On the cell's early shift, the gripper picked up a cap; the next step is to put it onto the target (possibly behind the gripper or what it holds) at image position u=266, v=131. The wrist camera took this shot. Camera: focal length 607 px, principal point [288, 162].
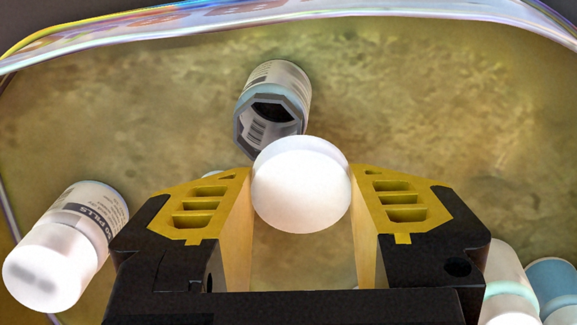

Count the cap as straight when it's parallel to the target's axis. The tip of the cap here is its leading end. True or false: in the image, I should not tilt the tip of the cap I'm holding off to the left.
True

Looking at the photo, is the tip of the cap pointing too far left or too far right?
It's pointing too far left.

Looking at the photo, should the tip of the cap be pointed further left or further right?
It should be pointed further right.

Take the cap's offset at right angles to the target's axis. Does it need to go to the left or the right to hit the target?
left

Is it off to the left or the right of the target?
right

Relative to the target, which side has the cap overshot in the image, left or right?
Right

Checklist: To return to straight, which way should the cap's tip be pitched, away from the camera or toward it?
The tip should be pitched 7° away from the camera.

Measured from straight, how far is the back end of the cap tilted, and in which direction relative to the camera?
7°, away from the camera

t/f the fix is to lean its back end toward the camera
true
